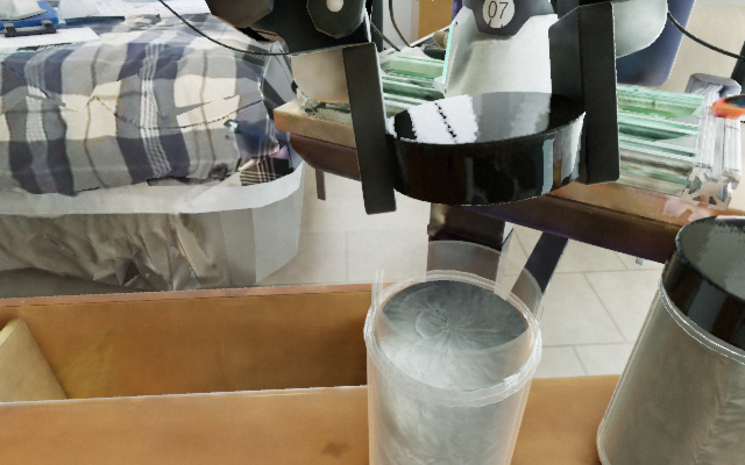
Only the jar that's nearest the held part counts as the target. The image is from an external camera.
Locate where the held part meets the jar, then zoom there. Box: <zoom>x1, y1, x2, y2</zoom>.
<zoom>190, 0, 640, 450</zoom>
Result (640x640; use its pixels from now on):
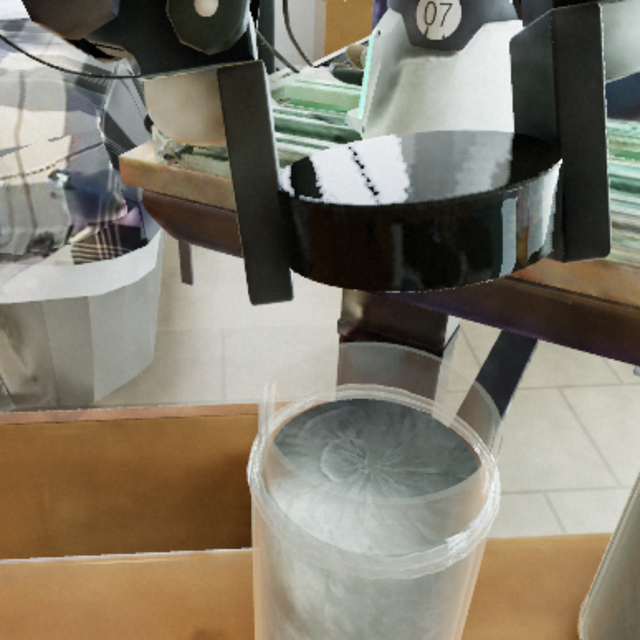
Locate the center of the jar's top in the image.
(377,411)
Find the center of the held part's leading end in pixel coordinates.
(415,237)
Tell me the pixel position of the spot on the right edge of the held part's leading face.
(559,228)
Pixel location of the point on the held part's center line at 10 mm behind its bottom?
(412,177)
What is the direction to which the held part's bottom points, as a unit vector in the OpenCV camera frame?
[0.15, 0.89, 0.44]
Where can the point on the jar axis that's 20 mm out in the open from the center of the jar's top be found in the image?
(389,310)
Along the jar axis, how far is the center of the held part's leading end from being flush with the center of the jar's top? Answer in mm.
24.2 mm
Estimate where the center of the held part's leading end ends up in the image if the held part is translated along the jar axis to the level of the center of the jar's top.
(399,355)
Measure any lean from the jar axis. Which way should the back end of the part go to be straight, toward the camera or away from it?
Toward the camera, by 6.4°.
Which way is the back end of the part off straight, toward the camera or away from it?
Away from the camera, by 6.4°.
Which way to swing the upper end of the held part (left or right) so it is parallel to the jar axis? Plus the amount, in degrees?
Right, 9.4°
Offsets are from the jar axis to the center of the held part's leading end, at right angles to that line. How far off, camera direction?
16.5 mm too far from the camera.
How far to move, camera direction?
16.5 mm toward the camera.
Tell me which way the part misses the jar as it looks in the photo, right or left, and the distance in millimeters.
Right, 2.6 millimeters
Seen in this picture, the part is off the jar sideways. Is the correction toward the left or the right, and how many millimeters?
Toward the left, 2.6 mm
